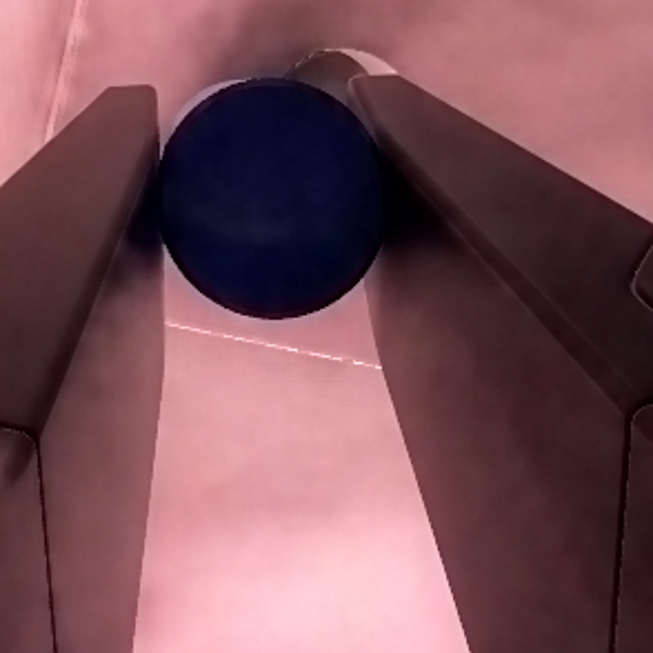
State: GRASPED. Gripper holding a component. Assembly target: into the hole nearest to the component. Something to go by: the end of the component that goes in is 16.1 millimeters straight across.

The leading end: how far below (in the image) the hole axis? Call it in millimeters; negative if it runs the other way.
3
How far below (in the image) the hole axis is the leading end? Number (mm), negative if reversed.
3
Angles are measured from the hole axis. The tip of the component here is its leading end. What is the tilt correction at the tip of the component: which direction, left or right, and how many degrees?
Left, 7°
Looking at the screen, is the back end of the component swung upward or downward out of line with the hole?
upward
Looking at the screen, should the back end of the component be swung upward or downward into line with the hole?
downward
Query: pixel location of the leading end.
(240, 157)
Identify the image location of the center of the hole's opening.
(343, 126)
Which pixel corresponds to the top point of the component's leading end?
(240, 80)
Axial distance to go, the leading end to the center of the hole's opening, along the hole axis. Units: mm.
Hard to tell from nearly end-on: roughly 0 to 14 mm. A side view would settle it.
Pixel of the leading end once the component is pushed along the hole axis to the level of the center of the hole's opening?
(233, 152)
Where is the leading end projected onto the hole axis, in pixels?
(353, 130)
